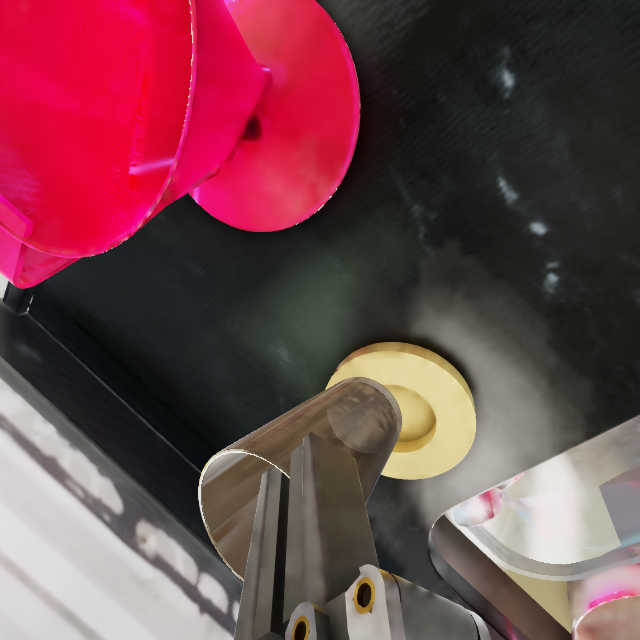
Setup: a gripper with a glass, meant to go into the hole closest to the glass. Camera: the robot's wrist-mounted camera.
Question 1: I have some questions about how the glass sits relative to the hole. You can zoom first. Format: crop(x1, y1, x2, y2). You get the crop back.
crop(290, 350, 510, 570)
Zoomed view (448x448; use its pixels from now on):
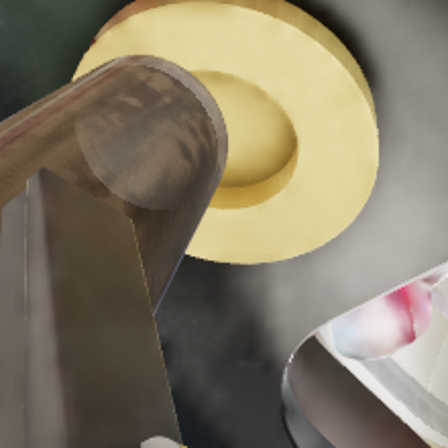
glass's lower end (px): (152, 129)
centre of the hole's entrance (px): (212, 142)
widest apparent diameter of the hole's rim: 170 px
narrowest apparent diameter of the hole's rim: 134 px
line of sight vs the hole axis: 37°
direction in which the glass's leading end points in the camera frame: [0.48, -0.18, 0.86]
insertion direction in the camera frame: [0.31, -0.36, 0.88]
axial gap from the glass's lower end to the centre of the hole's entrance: 0.9 cm
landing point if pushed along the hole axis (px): (157, 113)
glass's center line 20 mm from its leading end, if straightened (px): (138, 168)
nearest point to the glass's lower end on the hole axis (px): (208, 158)
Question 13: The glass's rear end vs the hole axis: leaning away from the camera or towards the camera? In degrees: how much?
7° towards
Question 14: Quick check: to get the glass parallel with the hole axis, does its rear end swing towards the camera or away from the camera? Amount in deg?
7° away
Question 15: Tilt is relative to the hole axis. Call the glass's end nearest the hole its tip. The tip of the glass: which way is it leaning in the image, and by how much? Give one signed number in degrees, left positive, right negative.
-12°
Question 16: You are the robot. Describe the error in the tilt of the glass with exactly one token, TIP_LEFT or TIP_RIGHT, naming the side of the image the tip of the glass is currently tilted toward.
TIP_RIGHT
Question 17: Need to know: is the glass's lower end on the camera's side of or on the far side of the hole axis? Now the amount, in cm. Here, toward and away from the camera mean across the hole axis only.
0.4 cm to the camera's side
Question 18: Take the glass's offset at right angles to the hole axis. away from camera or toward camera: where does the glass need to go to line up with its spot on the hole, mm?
away from camera, 4 mm
